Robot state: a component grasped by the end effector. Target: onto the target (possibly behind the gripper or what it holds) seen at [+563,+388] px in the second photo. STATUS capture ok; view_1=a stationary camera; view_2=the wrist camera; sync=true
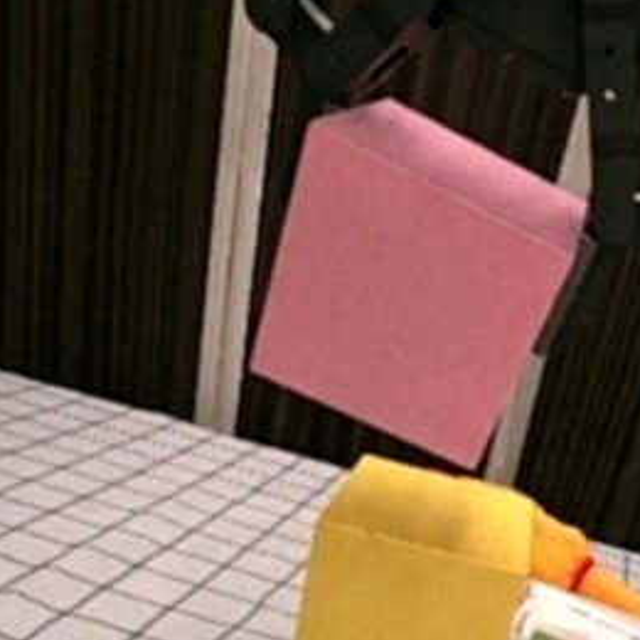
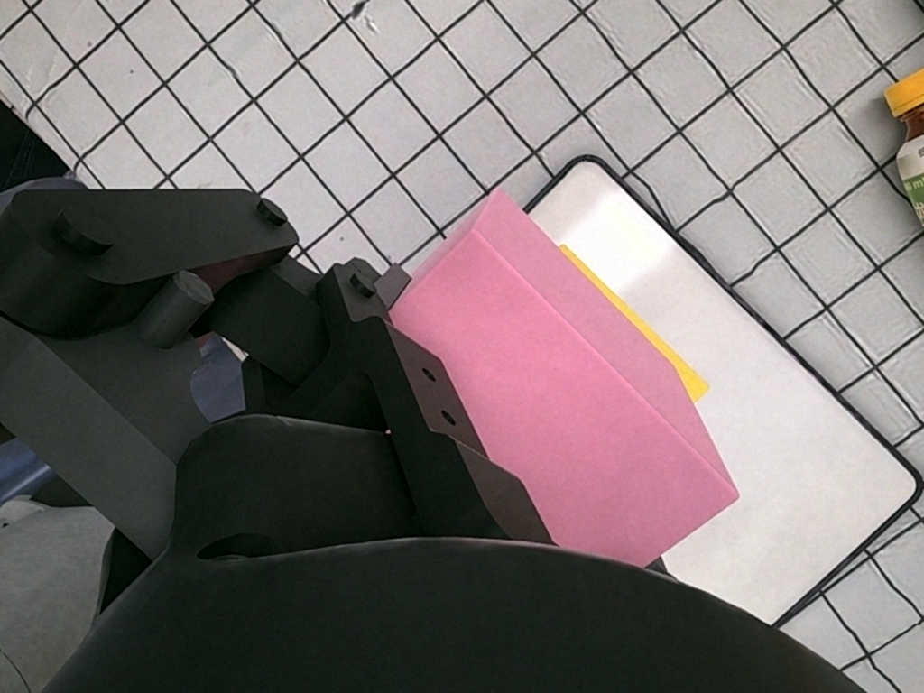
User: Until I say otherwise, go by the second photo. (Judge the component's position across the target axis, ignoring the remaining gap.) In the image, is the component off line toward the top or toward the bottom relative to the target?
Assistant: Toward the top
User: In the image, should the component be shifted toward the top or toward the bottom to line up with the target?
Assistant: Toward the bottom
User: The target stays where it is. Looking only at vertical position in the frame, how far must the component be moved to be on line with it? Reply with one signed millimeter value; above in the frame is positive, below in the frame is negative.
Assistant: -12 mm
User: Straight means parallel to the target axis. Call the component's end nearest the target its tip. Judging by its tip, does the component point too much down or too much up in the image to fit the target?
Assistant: up
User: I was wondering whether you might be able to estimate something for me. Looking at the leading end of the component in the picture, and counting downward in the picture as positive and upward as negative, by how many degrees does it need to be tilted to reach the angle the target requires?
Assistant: +15°
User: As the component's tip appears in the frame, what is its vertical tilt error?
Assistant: Tip tilted up
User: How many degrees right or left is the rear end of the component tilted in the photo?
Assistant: 2° left.
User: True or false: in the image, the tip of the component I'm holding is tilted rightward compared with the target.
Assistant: True
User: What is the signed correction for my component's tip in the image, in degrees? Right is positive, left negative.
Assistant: -2°
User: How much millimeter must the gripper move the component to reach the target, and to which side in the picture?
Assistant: 21 mm to the right
